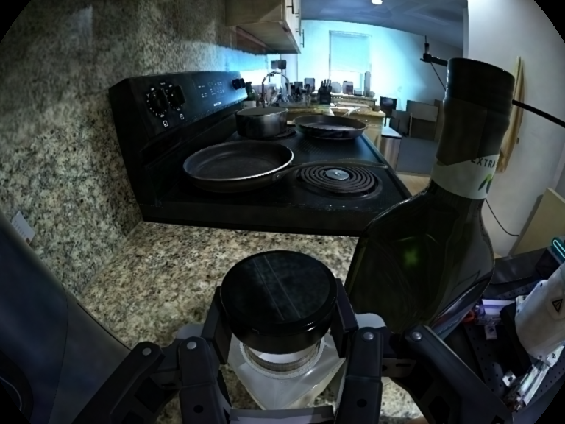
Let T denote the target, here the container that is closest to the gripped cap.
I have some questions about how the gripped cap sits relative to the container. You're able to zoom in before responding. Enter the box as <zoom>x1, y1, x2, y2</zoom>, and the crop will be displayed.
<zoom>220, 250, 370, 400</zoom>
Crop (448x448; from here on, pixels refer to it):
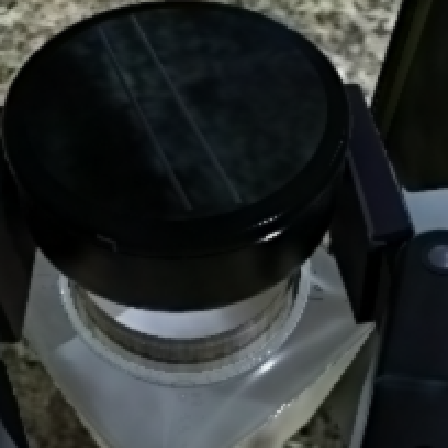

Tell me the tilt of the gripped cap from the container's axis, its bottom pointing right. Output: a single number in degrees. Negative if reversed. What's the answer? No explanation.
0

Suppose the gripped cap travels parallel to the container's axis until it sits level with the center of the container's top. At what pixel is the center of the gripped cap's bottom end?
(181, 237)

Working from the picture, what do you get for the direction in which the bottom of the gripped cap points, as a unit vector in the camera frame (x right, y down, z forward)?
[0.02, 0.90, 0.44]

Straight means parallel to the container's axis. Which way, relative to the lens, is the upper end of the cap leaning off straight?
Away from the lens

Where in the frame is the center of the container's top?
(182, 233)

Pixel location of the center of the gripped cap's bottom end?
(178, 177)

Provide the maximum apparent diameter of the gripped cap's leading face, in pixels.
315 px

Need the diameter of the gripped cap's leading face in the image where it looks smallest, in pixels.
241 px

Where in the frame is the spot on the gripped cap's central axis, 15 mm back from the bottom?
(176, 117)
